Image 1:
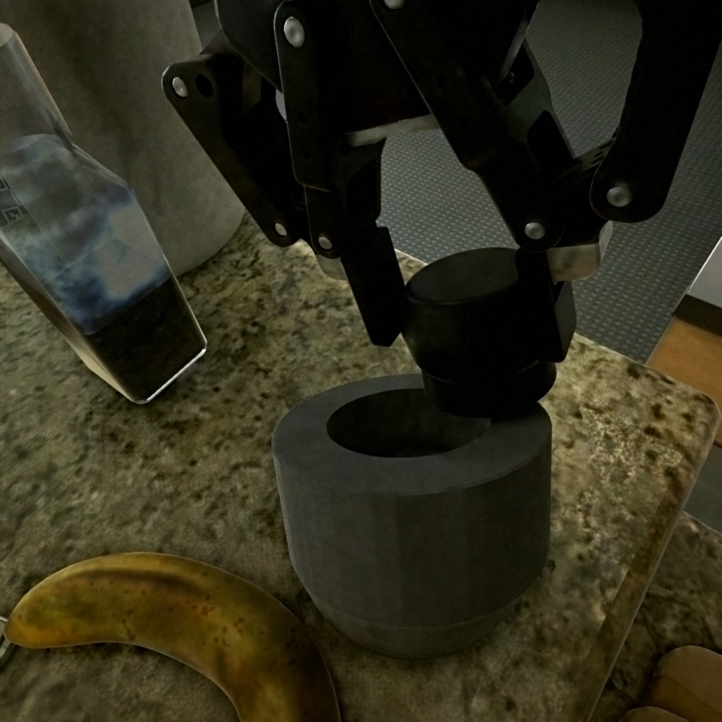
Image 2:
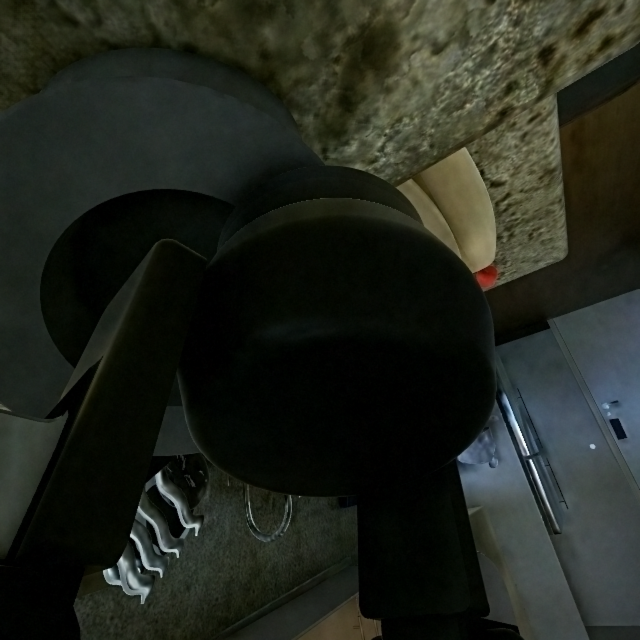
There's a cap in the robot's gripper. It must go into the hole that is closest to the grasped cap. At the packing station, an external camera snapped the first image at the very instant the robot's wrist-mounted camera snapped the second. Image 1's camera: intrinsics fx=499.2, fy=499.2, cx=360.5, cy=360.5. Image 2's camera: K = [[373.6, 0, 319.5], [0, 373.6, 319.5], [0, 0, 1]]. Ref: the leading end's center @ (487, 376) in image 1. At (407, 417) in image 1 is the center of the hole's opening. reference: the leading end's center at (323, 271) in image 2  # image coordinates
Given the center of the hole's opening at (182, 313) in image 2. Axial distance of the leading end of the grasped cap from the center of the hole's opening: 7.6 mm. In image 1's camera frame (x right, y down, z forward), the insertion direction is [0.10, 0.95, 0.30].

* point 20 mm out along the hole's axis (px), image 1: (402, 363)
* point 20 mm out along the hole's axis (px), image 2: (179, 361)
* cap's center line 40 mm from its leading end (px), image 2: (342, 422)
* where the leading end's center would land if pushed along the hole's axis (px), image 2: (314, 259)
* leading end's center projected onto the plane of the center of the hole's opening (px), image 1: (488, 396)
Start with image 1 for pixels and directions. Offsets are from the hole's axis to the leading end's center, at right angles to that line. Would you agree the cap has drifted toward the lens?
No
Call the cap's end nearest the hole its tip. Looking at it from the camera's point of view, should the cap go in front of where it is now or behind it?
front
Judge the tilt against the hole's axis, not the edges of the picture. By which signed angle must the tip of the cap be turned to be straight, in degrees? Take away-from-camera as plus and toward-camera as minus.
-15°
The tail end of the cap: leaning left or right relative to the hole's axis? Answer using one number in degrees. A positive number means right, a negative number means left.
-9
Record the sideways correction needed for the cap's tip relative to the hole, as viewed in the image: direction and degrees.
Left, 9°
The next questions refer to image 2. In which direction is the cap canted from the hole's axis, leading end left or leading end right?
right
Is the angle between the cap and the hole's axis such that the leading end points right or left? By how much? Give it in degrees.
right, 14 degrees
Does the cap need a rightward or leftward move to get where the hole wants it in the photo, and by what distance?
Leftward, 33.9 mm
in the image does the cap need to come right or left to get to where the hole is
left
